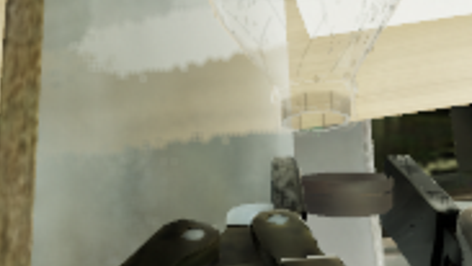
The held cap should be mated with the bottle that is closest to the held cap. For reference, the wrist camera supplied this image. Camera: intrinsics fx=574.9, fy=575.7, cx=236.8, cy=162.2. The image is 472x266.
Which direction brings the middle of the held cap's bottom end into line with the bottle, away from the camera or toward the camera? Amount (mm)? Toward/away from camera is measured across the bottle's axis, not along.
Unclear from this view: somewhere between 6 mm toward and 5 mm away. A closer look or another angle would help.
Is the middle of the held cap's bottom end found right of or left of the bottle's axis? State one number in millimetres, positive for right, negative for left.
7
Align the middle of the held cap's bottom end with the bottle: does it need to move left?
yes
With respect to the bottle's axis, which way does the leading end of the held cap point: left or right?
right
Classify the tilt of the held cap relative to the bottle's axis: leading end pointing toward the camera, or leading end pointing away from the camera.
toward
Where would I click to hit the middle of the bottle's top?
(315, 121)
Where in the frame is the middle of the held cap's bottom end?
(344, 176)
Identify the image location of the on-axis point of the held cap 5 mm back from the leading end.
(344, 194)
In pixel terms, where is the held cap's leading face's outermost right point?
(392, 176)
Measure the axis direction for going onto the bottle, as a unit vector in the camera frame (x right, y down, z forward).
[-0.04, -0.97, 0.25]
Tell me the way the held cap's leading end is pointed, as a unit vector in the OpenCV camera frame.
[-0.03, -1.00, -0.08]
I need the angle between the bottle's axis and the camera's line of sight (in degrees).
72°
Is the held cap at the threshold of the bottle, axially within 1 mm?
no
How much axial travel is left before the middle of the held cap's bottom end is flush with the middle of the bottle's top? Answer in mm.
18 mm
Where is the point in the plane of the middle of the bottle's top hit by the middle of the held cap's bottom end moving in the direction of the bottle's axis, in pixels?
(339, 117)
